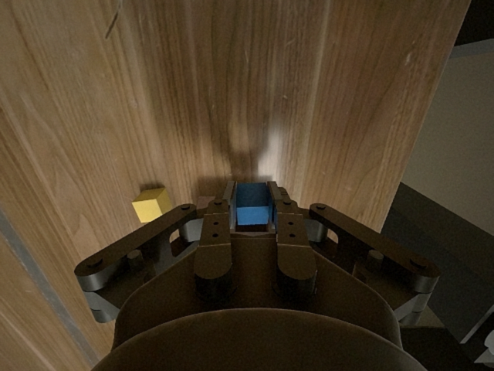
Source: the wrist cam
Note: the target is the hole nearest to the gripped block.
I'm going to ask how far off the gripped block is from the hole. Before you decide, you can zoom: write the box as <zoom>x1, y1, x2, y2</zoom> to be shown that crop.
<zoom>190, 170, 290, 270</zoom>
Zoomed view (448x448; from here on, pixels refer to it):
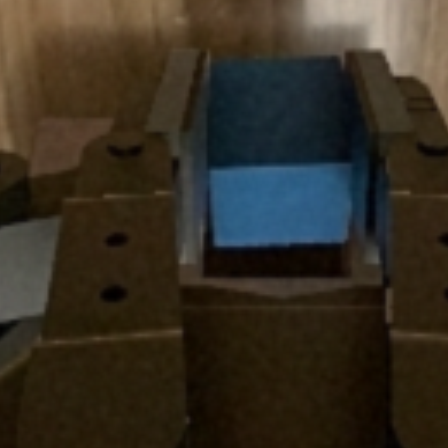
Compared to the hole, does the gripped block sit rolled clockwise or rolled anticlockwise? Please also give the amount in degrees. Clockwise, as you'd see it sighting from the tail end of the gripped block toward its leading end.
2° anticlockwise
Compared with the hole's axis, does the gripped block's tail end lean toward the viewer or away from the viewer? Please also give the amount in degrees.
1° away
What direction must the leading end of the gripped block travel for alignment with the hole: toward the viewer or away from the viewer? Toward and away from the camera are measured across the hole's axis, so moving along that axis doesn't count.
toward
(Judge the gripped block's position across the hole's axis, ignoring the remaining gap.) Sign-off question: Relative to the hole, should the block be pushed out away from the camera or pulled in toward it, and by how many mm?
In toward the camera, 3.1 mm
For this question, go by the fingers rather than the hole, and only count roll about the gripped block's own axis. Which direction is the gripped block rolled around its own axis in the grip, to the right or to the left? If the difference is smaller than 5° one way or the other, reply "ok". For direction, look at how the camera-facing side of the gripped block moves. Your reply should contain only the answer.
ok
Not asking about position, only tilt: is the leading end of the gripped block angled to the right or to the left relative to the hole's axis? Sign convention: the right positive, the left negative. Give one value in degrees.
1
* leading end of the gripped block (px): [277, 189]
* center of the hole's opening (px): [273, 210]
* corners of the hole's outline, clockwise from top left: [202, 150], [341, 150], [351, 278], [196, 278]
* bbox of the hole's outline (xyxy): [196, 150, 351, 278]
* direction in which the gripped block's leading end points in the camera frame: [0.01, 0.67, 0.74]
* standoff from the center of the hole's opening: 3.0 mm
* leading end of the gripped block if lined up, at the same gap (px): [273, 202]
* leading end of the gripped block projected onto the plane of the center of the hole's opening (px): [276, 197]
